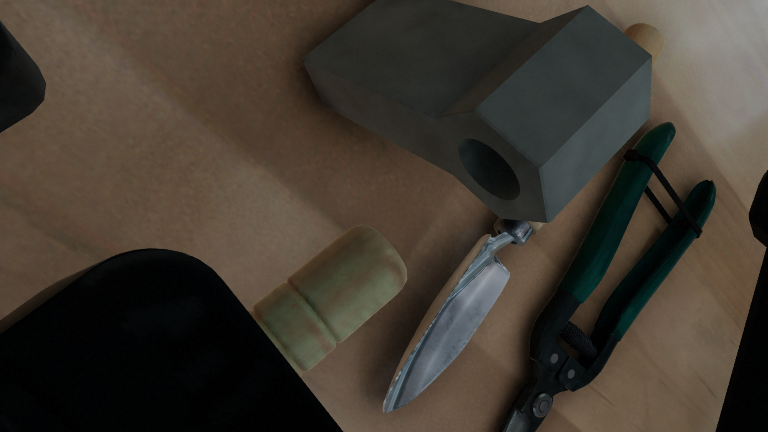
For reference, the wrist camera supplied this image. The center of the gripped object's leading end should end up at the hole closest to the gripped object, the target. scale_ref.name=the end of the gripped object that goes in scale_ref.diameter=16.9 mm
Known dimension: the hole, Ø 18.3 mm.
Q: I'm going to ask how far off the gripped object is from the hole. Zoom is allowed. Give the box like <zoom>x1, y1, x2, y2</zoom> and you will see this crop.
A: <zoom>290, 0, 700, 410</zoom>
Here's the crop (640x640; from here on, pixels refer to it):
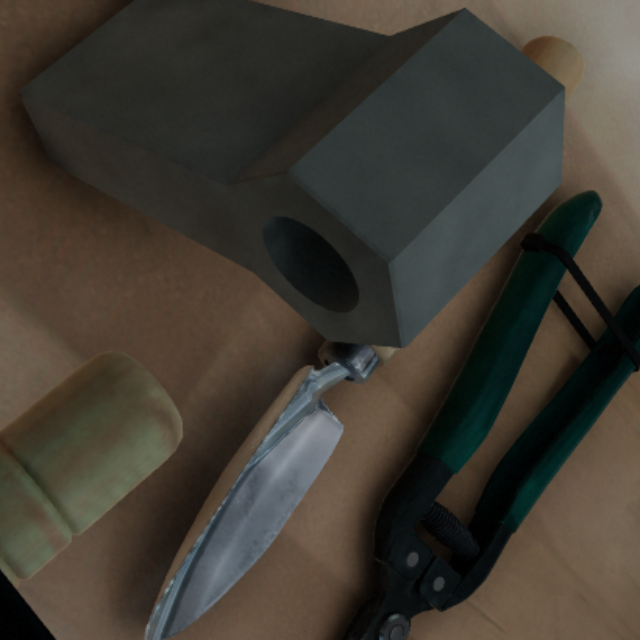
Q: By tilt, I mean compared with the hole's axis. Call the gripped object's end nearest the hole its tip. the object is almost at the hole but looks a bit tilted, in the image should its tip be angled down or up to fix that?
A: its tip should be angled up.
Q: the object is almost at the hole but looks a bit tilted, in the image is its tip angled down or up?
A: its tip is angled down.
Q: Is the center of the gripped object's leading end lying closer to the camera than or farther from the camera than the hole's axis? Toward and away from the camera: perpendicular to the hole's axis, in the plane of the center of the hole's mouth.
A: Closer
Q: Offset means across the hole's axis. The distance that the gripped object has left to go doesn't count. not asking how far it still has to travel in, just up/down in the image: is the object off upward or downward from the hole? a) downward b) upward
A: b
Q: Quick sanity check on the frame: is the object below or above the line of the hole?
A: Above
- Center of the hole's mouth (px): (309, 265)
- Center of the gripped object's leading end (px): (153, 388)
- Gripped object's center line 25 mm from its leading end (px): (7, 509)
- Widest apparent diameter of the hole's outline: 124 px
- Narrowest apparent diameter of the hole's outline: 56 px
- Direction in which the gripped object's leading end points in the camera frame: [0.75, -0.61, 0.27]
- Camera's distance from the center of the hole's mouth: 13.9 cm
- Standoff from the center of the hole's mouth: 31.0 mm
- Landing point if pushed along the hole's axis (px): (303, 244)
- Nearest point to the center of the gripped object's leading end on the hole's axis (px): (163, 407)
